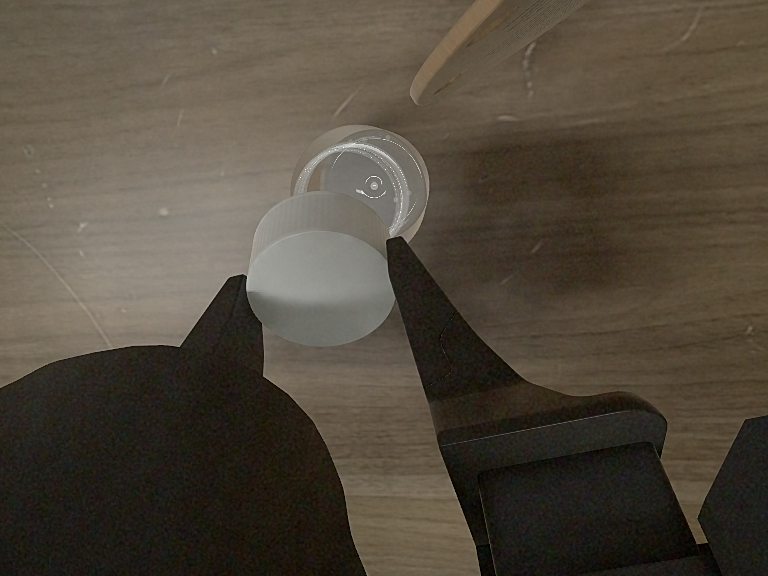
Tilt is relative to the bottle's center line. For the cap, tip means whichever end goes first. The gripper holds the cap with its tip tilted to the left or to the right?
The tip is tilted to the left.
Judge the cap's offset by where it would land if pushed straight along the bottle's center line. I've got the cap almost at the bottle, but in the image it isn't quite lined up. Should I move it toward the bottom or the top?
top
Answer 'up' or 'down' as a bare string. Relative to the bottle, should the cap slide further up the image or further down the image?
up
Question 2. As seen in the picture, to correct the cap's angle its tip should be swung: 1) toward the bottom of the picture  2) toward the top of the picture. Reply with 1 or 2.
1
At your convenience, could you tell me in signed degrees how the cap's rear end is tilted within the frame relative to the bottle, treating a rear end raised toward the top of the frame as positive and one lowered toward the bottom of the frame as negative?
-25°
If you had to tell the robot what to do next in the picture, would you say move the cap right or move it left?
I'd say move it right.
